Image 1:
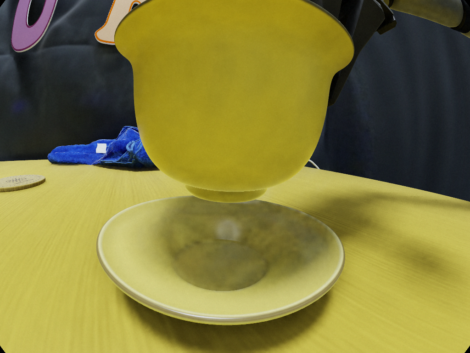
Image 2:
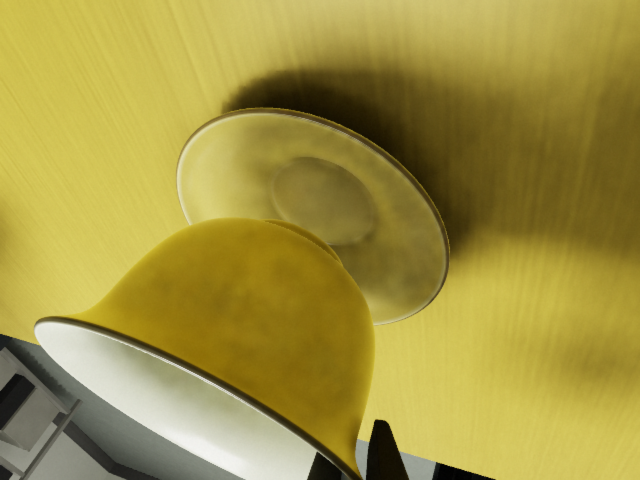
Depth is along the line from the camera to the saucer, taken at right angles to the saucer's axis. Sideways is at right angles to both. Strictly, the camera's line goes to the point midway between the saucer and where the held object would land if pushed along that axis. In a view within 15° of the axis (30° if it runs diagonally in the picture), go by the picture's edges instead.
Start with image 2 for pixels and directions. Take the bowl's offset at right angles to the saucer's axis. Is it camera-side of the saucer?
Yes.

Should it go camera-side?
No.

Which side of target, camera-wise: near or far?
Near.

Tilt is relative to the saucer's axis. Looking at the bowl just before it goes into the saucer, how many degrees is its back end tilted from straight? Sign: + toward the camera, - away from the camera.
-6°

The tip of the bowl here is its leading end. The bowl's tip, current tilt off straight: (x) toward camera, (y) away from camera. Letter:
x
